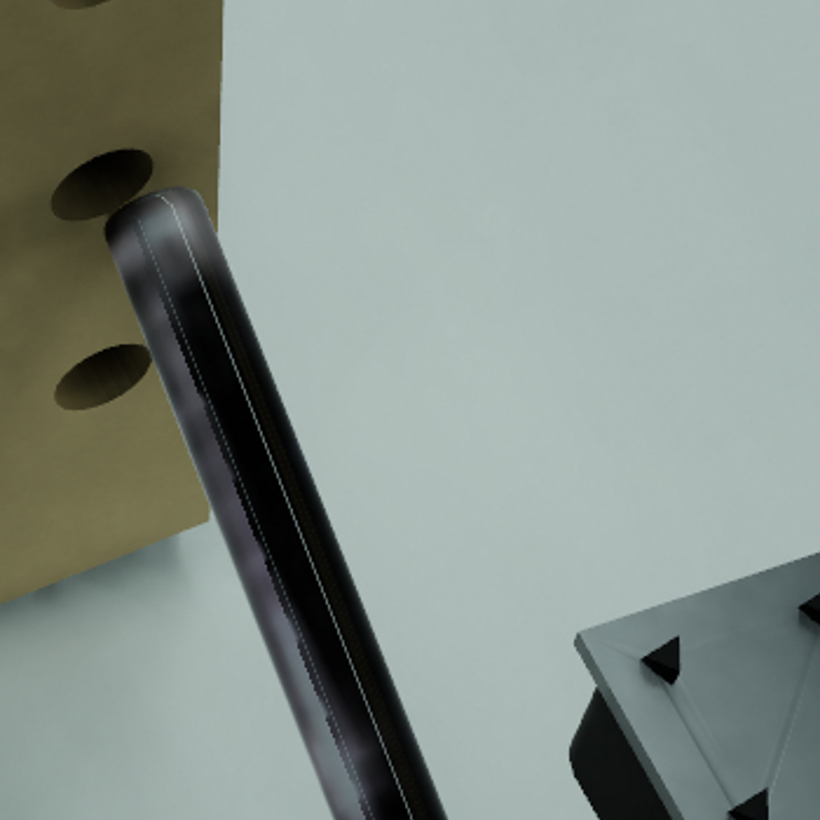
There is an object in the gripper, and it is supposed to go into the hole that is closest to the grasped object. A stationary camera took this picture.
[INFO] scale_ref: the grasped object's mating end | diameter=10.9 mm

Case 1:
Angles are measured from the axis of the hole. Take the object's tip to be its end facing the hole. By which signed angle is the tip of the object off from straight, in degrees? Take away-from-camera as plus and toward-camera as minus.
-16°
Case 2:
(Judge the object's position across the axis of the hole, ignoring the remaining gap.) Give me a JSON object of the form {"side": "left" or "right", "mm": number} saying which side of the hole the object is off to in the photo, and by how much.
{"side": "right", "mm": 3.3}
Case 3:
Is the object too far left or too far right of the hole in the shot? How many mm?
Right, 3.3 mm
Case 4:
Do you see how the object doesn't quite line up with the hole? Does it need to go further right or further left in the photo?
It needs to go further left.
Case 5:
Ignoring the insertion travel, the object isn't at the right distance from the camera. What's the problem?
It's too far from the camera.
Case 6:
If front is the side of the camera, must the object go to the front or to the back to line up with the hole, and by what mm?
To the front, 1.1 mm.
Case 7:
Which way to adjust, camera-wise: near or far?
Near.
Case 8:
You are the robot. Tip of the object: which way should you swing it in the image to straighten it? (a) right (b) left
b
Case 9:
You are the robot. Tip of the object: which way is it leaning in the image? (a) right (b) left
a
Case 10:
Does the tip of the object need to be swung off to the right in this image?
No.
